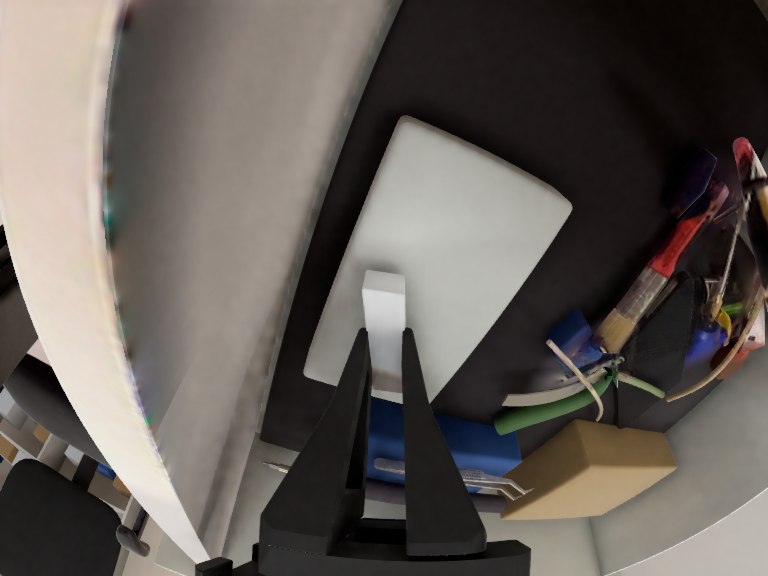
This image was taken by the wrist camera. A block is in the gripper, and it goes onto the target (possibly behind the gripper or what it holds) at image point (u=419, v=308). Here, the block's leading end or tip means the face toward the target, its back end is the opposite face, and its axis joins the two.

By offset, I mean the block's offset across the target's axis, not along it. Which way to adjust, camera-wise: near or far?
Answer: Near.

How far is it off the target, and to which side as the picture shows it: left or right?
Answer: 12.5 mm to the left

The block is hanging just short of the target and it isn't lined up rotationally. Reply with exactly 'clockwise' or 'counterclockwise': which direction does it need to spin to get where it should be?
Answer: clockwise

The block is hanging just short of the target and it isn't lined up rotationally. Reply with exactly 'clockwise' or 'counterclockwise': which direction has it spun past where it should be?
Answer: counterclockwise

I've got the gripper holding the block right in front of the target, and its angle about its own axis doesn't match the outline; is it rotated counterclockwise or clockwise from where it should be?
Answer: It's rotated 24° counterclockwise from where it should be.
